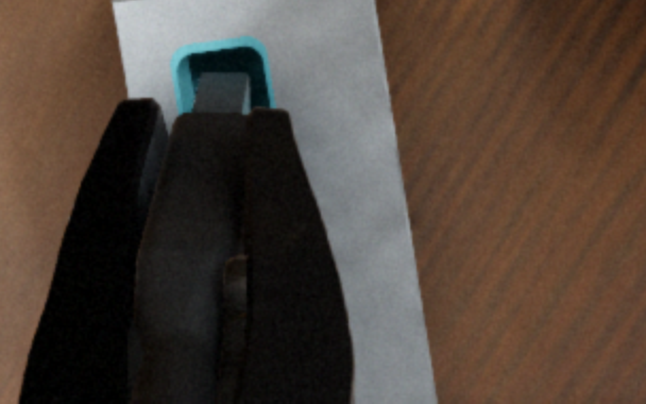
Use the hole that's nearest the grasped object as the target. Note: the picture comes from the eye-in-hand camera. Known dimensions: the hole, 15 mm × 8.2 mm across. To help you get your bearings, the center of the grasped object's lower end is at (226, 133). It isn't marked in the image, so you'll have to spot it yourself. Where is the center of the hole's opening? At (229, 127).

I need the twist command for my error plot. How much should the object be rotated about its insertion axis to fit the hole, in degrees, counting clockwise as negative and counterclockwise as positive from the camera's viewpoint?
9°
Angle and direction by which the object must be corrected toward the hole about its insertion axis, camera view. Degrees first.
9° counterclockwise
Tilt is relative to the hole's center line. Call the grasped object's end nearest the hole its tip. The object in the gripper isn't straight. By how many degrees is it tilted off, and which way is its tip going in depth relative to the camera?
10°, tip toward the camera
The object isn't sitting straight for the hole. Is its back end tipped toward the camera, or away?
Away
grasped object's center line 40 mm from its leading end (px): (178, 386)
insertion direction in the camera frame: [0.09, -0.11, 0.99]
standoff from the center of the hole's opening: 2.3 mm
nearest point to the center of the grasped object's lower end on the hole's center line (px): (228, 134)
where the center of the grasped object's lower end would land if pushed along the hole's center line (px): (227, 126)
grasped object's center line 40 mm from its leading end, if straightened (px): (194, 295)
